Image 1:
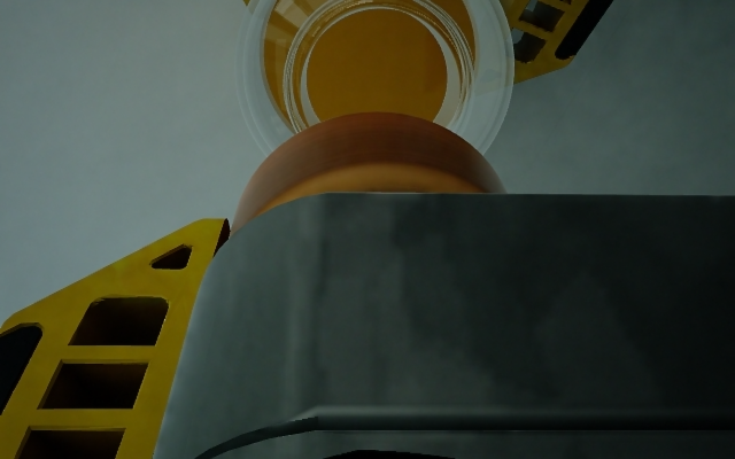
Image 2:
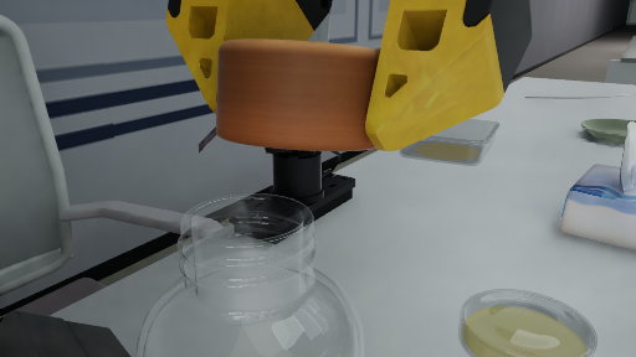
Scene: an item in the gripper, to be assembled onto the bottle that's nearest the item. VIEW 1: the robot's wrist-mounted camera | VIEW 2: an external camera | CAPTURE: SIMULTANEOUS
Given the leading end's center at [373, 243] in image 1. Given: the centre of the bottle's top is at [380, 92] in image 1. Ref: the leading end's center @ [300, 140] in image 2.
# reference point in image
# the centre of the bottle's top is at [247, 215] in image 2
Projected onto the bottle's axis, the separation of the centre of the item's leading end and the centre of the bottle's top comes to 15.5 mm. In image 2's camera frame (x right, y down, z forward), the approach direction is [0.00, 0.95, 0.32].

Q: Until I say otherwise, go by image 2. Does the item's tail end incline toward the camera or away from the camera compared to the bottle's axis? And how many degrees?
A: 8 degrees away
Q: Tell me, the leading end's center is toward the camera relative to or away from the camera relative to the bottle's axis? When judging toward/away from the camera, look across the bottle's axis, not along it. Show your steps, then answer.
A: Leading end at [300, 140], bottle at [247, 215]
Gap along the axis ≈ 15.5 mm
Pushed straight on, it lands at [300, 189]
Its miss has a component of 24.4 px away from the camera
Scale that way ≈ 1.25 px/mm
Offset = 24.4 / 1.25 = 19.5 mm
Answer: away
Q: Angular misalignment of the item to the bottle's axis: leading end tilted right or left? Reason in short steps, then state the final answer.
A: Leading end at [300, 140]
20 mm back along its center line: [304, 72]
If it were straight, that would be at [299, 72]
The difference has a component of 5.0 px right
At about 3.46 px/mm, that's 5.0 / 3.46 = 1.4 mm
Its tail end leans asin(1.4 / 20) = 4° that way, so its leading end points left
Answer: left
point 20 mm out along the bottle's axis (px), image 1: [385, 106]
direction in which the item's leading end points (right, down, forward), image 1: [-0.04, -0.44, 0.90]
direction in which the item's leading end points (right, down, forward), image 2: [-0.06, 0.98, 0.18]
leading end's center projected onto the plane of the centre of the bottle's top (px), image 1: [371, 219]
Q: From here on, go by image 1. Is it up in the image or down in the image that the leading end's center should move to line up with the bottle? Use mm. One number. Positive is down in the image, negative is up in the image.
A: -24.8
